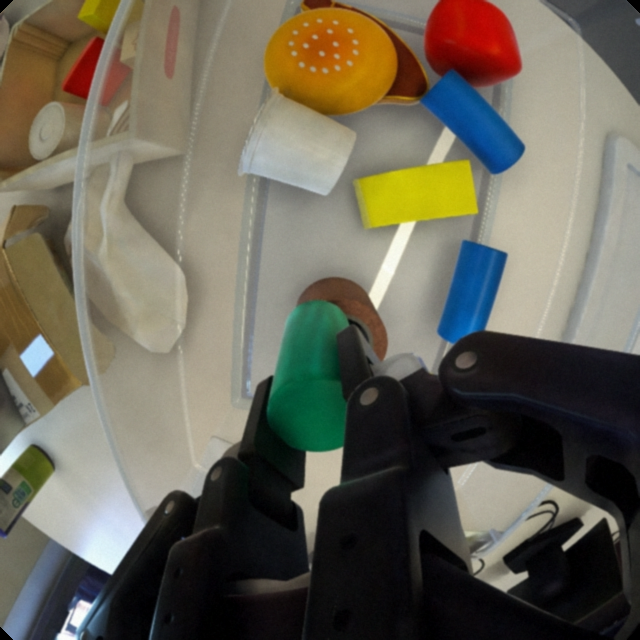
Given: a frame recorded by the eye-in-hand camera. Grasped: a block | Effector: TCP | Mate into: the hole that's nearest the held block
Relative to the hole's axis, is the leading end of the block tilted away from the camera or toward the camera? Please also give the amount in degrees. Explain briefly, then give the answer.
If it were straight, the block would be seen about 23° from end-on
It's seen about 24° from end-on
Its back end leans 24 - 23 = 1° away from the camera, so its leading end points toward the camera
Final answer: toward, 1°
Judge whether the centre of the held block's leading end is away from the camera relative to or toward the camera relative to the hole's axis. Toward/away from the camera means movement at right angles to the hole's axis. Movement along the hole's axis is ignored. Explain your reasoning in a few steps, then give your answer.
Leading end at (316, 329), hole at (338, 347)
Gap along the axis ≈ 6.7 mm
Pushed straight in, it lands at (317, 324)
Its miss has a component of 24.0 px toward the camera
Scale that way ≈ 1.92 px/mm
Offset = 24.0 / 1.92 = 12.5 mm
Final answer: toward
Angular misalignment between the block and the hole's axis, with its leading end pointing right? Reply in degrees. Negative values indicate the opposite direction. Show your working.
Leading end at (316, 329)
50 mm back along its center line: (317, 395)
If it were straight, that would be at (315, 393)
The difference has a component of 1.8 px right
At about 3.31 px/mm, that's 1.8 / 3.31 = 0.5 mm
Its back end leans asin(0.5 / 50) = 1° that way, so its leading end points left
Final answer: -1
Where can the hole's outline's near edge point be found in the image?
(337, 317)
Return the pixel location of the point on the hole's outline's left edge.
(306, 348)
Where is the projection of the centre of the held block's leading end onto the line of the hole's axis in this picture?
(339, 353)
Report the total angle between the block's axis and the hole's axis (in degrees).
1°
